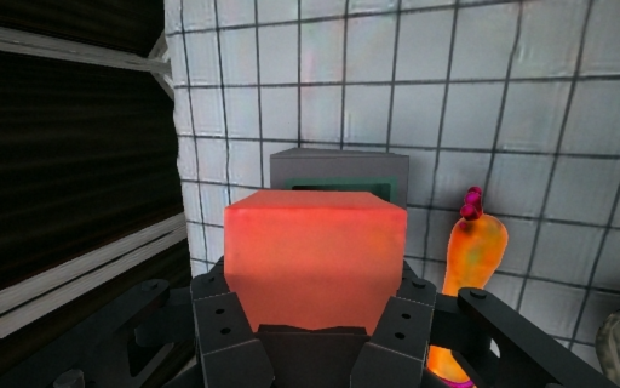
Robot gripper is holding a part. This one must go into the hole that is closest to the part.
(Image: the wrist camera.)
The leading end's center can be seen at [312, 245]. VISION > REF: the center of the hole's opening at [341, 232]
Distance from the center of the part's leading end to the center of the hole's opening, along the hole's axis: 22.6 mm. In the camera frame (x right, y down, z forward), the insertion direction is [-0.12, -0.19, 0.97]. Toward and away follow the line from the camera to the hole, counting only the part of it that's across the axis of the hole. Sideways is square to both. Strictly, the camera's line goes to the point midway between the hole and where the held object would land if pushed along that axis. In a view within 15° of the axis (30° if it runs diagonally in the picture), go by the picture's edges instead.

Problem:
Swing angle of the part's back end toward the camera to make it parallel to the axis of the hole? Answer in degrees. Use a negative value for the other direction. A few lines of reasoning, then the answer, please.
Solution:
Leading end at [312, 245]
50 mm back along its center line: [312, 278]
If it were straight, that would be at [327, 285]
The difference has a component of 12.5 px toward the camera
At about 1.99 px/mm, that's 12.5 / 1.99 = 6.3 mm
Its back end leans asin(6.3 / 50) = 7° that way, so its leading end points away from the camera
=> -7
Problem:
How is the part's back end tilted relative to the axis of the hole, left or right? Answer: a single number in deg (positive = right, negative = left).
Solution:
-5
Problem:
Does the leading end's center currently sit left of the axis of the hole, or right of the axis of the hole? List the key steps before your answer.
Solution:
Leading end at [312, 245], hole at [341, 232]
Gap along the axis ≈ 22.6 mm
Pushed straight in, it lands at [308, 233]
Its miss has a component of 29.2 px left
Scale that way ≈ 1.41 px/mm
Offset = 29.2 / 1.41 = 20.7 mm
=> left
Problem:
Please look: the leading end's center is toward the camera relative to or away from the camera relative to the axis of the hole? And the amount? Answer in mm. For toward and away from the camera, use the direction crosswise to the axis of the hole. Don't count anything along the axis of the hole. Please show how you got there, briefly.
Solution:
Leading end at [312, 245], hole at [341, 232]
Gap along the axis ≈ 22.6 mm
Pushed straight in, it lands at [308, 233]
Its miss has a component of 14.9 px toward the camera
Scale that way ≈ 1.33 px/mm
Offset = 14.9 / 1.33 = 11.2 mm
=> toward, 11.2 mm
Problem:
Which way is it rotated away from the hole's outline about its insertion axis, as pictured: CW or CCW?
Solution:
CW
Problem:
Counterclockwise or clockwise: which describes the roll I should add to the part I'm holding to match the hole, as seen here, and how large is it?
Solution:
Counterclockwise, 2°.
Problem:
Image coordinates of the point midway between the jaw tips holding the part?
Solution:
[312, 263]
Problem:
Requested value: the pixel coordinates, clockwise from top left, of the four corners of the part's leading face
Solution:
[258, 189], [370, 191], [365, 298], [258, 296]
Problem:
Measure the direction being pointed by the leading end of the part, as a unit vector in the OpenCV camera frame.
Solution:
[0.01, -0.12, 0.99]
